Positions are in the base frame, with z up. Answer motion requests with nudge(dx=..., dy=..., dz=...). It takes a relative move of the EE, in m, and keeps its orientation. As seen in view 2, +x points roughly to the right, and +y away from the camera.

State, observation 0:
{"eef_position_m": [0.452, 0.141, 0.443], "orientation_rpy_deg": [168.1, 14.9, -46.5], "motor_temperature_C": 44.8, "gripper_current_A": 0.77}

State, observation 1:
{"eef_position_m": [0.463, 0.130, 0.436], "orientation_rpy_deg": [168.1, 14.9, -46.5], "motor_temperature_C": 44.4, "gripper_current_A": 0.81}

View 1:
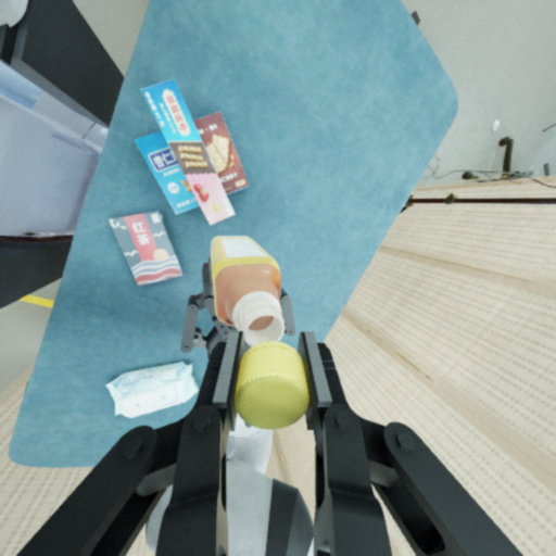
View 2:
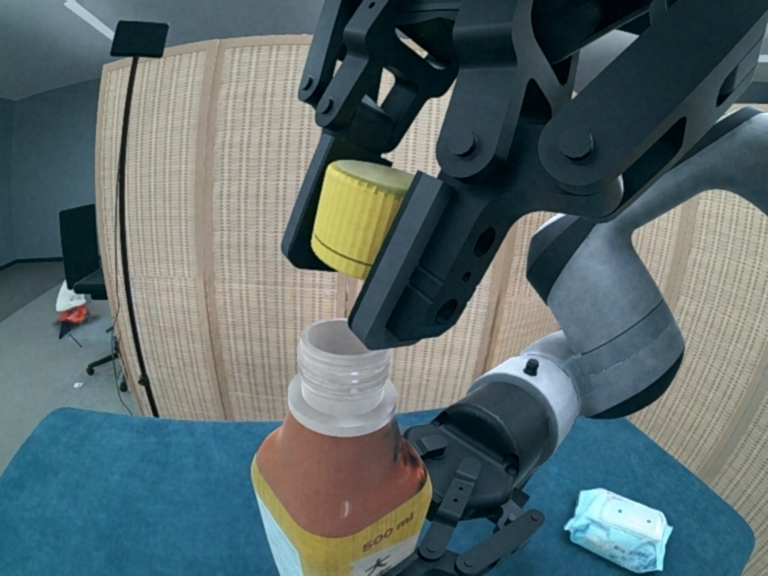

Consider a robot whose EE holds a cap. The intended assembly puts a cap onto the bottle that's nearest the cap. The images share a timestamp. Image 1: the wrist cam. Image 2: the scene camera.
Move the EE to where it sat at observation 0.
nudge(dx=-0.011, dy=0.011, dz=0.007)

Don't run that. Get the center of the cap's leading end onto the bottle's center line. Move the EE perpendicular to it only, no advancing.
nudge(dx=-0.005, dy=-0.001, dz=0.000)
